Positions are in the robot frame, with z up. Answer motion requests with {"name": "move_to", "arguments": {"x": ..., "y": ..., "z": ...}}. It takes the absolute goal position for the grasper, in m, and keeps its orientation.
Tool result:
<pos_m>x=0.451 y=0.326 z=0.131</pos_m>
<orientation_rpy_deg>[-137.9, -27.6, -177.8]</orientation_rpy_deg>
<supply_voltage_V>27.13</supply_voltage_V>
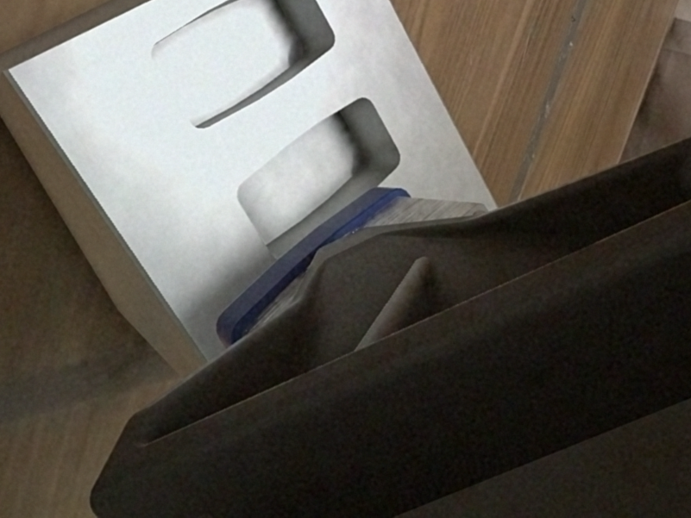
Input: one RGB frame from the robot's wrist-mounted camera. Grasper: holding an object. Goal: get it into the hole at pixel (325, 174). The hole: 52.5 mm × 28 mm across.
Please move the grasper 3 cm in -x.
{"name": "move_to", "arguments": {"x": 0.421, "y": 0.326, "z": 0.131}}
